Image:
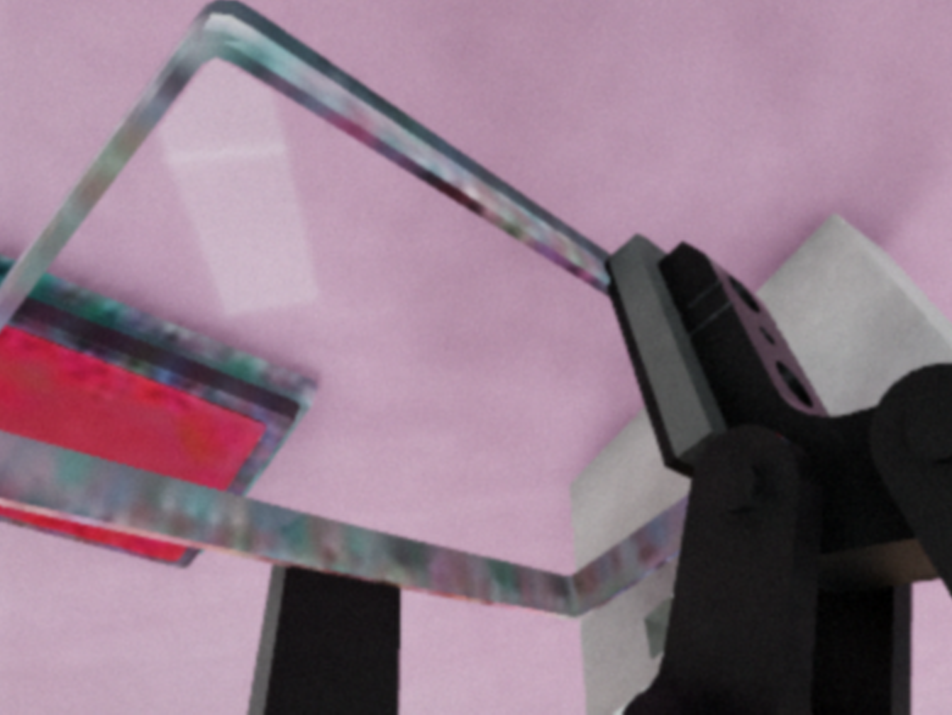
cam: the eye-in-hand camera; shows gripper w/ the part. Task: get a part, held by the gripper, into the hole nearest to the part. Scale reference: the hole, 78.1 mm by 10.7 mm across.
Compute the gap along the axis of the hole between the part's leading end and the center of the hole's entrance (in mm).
15.6 mm
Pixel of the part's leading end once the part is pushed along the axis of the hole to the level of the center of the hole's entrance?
[746, 541]
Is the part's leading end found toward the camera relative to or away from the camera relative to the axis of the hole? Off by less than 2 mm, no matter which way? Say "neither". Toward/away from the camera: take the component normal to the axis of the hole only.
away
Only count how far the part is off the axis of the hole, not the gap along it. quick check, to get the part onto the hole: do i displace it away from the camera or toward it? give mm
toward the camera, 3.2 mm
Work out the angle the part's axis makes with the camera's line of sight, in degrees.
36.4°
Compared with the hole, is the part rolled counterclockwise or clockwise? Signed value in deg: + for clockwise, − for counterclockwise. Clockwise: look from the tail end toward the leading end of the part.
+1.2
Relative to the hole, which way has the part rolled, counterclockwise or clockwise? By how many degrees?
clockwise, 1.2°
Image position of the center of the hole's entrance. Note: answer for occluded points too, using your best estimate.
[754, 547]
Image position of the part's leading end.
[697, 518]
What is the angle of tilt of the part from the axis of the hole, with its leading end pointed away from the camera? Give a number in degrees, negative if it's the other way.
+15.0
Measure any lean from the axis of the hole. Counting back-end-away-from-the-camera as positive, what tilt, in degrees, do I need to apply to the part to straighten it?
15.0 degrees
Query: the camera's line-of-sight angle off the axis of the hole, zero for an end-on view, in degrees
46.7°
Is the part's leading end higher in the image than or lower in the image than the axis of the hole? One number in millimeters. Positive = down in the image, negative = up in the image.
-0.5
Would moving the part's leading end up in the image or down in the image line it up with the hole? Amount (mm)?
down, 0.5 mm
